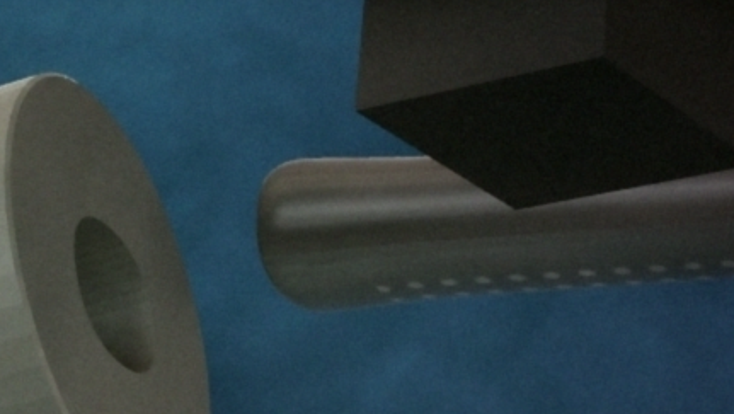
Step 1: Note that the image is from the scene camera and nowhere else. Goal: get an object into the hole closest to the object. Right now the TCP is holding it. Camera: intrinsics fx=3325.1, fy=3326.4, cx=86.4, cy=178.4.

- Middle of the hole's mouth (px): (115, 295)
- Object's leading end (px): (285, 238)
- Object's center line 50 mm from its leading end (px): (649, 212)
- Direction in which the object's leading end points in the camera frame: [-0.89, 0.07, 0.45]
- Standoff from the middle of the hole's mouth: 2.82 cm
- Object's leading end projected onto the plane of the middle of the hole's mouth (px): (95, 293)
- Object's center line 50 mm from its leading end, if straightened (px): (644, 134)
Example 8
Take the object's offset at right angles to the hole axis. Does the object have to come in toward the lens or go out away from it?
out
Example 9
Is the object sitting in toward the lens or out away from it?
in
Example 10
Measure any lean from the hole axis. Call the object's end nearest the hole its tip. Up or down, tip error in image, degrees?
Up 11.2°
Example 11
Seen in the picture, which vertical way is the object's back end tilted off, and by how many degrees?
Down, 11.2°
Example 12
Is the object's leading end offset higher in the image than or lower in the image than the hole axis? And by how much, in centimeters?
Higher, 0.10 cm
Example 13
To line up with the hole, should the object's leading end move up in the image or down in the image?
Down
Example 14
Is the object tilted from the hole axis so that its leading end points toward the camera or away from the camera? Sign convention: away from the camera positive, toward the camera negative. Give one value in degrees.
6.2
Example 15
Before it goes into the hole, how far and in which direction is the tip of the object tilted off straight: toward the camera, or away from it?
6.2° away from the camera
